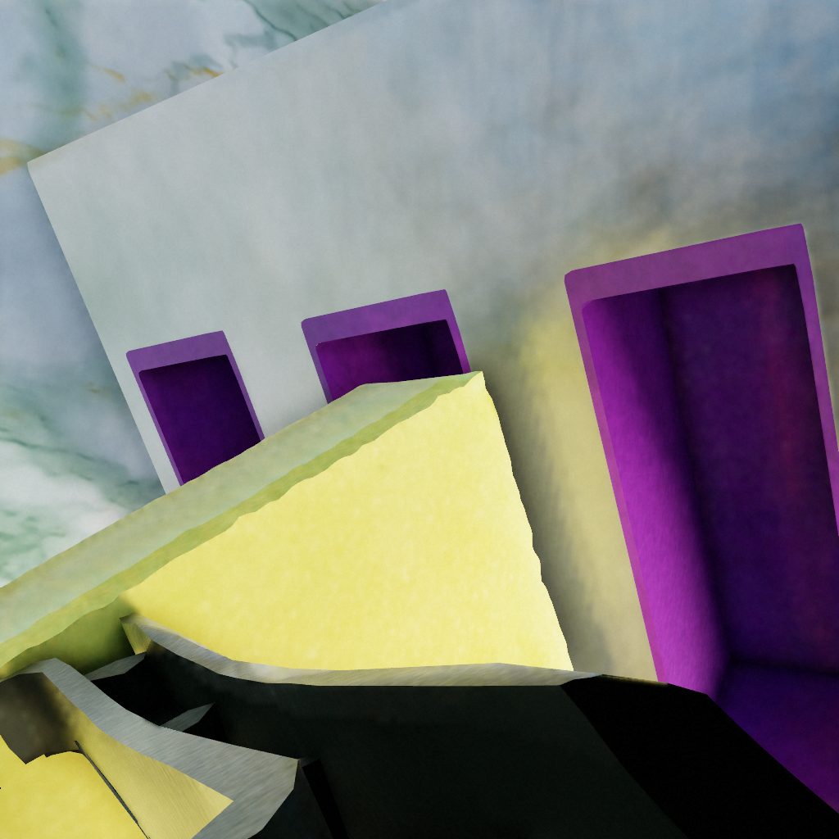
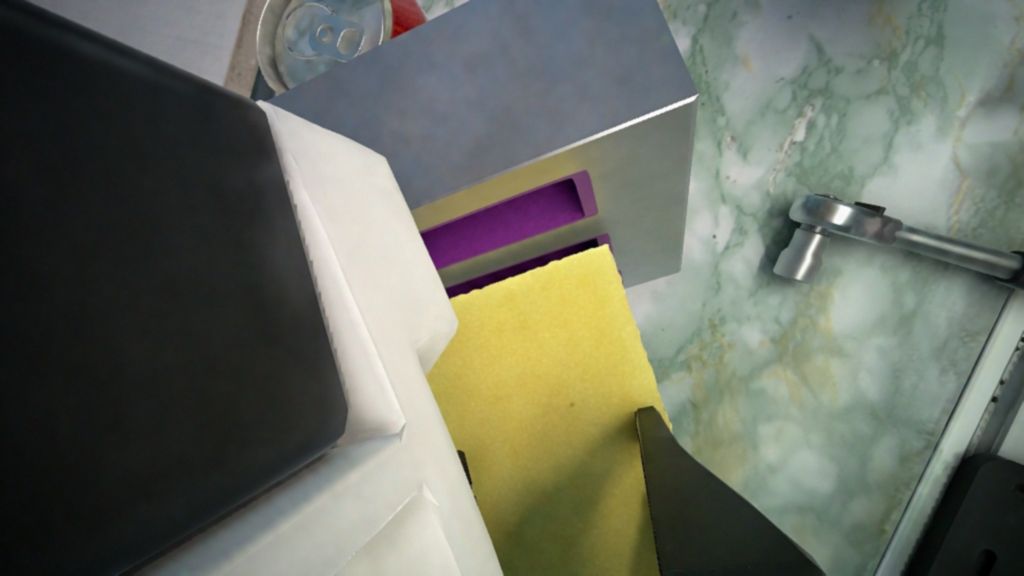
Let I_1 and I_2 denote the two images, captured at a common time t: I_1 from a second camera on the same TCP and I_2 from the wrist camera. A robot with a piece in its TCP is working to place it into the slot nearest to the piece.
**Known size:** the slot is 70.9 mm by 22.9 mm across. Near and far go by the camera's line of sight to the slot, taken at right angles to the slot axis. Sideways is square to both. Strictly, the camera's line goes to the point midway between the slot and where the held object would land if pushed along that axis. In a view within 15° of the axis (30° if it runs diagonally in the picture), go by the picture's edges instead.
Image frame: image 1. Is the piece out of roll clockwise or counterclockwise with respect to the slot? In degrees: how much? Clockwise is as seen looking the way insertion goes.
counterclockwise, 1°
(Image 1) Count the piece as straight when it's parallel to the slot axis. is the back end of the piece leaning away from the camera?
yes
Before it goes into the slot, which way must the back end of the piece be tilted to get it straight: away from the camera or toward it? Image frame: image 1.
The back end must be tilted 9° toward the camera.
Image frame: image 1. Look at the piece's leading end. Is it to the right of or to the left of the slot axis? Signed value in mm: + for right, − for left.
9.1
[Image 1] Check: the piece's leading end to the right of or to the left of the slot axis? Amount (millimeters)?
right, 9.1 mm
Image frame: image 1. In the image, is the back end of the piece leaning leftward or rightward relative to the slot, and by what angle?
Leftward, 8°
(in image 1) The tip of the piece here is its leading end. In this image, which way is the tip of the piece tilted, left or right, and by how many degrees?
Right, 8 degrees
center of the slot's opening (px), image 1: (450, 561)
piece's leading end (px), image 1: (499, 605)
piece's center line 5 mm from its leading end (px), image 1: (477, 626)
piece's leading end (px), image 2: (507, 282)
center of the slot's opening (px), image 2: (502, 281)
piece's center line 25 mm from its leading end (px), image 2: (530, 356)
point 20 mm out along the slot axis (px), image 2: (515, 336)
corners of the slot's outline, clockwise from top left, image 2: (397, 304), (596, 237), (605, 259), (428, 317)
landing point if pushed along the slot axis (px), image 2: (505, 271)
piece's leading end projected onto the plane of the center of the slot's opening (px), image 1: (511, 588)
